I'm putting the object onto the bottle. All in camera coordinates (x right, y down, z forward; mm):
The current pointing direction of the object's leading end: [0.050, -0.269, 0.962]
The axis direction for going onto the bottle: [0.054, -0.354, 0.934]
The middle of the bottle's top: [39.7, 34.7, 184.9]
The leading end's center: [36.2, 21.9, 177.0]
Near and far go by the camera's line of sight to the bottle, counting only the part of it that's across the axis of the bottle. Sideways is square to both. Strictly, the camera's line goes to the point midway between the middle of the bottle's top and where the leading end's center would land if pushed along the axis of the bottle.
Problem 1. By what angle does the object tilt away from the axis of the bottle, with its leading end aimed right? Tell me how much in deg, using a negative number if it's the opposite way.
-2
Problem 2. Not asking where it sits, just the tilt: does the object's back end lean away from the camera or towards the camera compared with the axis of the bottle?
Towards
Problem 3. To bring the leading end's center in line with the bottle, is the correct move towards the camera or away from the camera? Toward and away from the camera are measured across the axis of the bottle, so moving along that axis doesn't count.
Away
